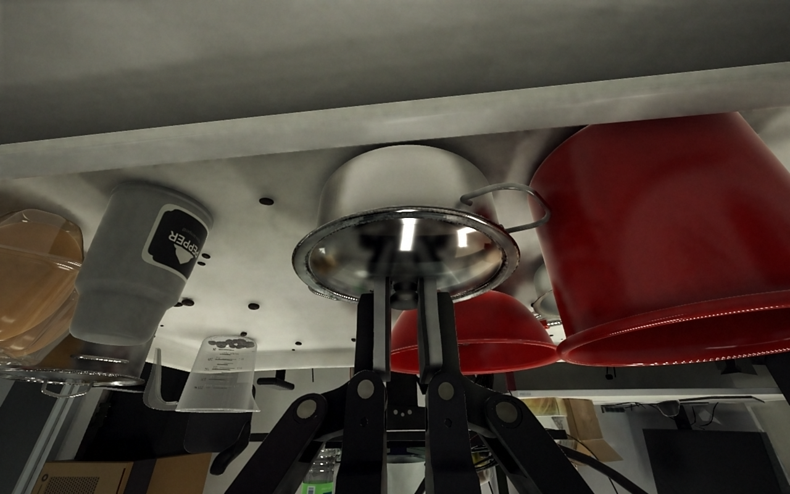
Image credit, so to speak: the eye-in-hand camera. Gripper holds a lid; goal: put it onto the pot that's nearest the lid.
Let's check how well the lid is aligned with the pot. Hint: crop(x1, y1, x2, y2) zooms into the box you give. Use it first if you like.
crop(200, 0, 620, 420)
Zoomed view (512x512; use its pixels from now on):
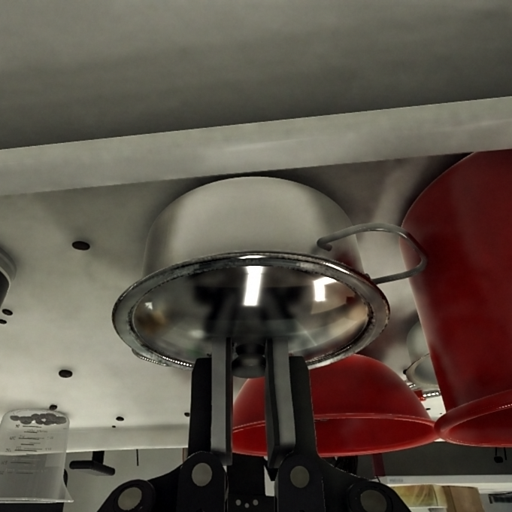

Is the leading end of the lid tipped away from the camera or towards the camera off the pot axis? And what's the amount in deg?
Towards, 1°

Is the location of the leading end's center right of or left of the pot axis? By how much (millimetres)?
Left, 1 mm

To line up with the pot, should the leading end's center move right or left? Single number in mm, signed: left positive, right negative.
-1

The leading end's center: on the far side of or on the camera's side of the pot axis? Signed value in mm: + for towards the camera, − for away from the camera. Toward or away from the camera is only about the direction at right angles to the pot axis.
+9

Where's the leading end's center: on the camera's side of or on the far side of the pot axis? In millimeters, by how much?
Camera's side, 9 mm

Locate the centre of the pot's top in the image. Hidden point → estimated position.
[252, 328]

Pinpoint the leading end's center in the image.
[249, 327]

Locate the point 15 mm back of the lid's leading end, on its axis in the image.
[250, 367]

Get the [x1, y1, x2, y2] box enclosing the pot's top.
[122, 250, 385, 370]

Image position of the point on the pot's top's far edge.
[253, 370]

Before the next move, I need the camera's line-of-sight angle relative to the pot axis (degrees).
64°

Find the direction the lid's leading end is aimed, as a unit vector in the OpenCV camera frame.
[-0.01, -0.87, 0.49]

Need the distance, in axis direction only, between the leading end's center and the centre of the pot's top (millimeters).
4 mm

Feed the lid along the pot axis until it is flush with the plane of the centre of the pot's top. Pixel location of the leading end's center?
[248, 317]

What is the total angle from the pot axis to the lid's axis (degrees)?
1°
